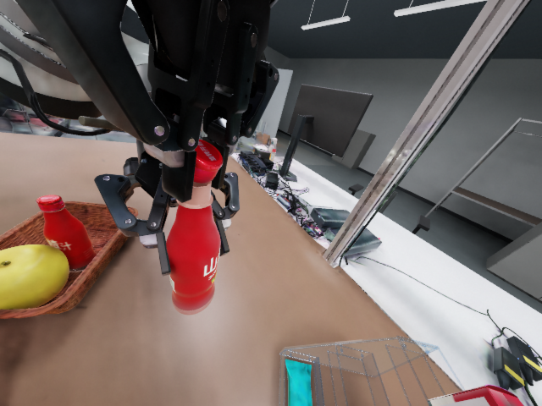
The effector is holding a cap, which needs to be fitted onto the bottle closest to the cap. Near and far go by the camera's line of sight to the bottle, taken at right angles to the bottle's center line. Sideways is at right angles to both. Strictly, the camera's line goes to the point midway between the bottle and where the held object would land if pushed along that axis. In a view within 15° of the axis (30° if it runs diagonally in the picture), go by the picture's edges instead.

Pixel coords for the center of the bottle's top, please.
[195, 179]
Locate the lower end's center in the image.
[196, 169]
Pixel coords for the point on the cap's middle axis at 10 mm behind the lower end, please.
[201, 160]
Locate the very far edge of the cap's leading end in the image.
[198, 158]
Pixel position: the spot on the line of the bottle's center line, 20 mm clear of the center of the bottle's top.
[196, 155]
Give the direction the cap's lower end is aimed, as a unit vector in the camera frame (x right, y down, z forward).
[-0.62, 0.55, 0.57]
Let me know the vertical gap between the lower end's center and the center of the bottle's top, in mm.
9
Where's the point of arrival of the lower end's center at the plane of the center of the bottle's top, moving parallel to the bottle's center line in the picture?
[196, 179]
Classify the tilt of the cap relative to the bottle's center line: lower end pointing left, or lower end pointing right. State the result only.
left
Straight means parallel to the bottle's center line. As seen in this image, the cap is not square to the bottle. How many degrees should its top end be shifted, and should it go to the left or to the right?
18 degrees, to the left
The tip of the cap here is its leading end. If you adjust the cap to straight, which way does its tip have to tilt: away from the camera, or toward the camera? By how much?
Toward the camera, 20 degrees
